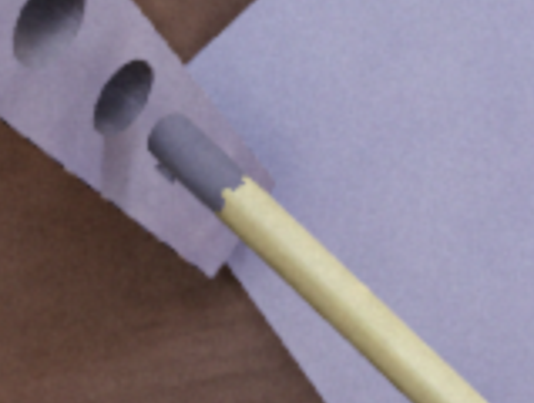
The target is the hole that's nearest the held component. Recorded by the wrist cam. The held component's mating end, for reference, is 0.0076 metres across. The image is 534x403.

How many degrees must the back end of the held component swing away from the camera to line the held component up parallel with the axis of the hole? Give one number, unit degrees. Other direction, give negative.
9

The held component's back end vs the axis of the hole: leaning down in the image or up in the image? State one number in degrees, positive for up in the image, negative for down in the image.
-6

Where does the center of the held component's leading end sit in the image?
x=165, y=132

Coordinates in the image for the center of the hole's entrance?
x=123, y=98

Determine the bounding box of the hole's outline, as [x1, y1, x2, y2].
[93, 58, 153, 136]

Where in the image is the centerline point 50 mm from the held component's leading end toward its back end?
x=418, y=372

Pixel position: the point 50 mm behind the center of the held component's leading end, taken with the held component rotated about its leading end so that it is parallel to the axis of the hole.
x=453, y=352

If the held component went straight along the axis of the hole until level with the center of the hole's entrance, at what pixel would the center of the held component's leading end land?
x=121, y=98

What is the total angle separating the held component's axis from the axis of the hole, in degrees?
11°
